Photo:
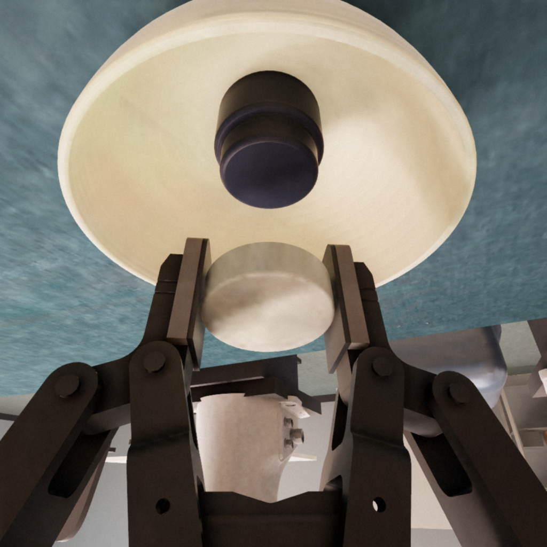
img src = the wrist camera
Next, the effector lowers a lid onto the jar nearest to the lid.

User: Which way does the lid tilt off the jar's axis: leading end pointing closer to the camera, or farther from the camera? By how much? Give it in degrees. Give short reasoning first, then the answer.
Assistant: If it were straight, the lid would be seen about 61° from end-on
It's seen about 49° from end-on
Its tail end leans 61 - 49 = 12° closer to the camera, so its leading end points farther from the camera
Answer: 12° farther

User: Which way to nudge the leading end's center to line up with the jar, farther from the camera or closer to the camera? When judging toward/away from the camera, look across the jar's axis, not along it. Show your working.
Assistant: Leading end at (267, 286), jar at (269, 178)
Gap along the axis ≈ 36.6 mm
Pushed straight on, it lands at (267, 201)
Its miss has a component of 22.7 px farther from the camera
Scale that way ≈ 1.97 px/mm
Offset = 22.7 / 1.97 = 11.5 mm
Answer: Closer

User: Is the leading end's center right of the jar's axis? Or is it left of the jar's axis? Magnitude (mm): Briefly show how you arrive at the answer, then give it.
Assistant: Leading end at (267, 286), jar at (269, 178)
Gap along the axis ≈ 36.6 mm
Pushed straight on, it lands at (267, 201)
Its miss has a component of 1.2 px left
Scale that way ≈ 2.76 px/mm
Offset = 1.2 / 2.76 = 0.4 mm
Answer: 0.4 mm left

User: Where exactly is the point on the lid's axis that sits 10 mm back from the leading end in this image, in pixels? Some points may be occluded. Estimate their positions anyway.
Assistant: (268, 311)

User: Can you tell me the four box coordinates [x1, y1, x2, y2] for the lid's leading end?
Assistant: [205, 240, 329, 322]

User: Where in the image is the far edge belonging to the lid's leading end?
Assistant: (267, 322)

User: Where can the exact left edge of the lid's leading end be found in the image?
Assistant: (205, 287)

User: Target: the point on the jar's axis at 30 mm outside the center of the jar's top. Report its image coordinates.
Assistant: (269, 249)

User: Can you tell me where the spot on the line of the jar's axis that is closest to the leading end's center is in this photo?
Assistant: (269, 268)

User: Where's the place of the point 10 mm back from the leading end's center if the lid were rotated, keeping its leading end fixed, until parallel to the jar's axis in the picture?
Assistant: (267, 315)
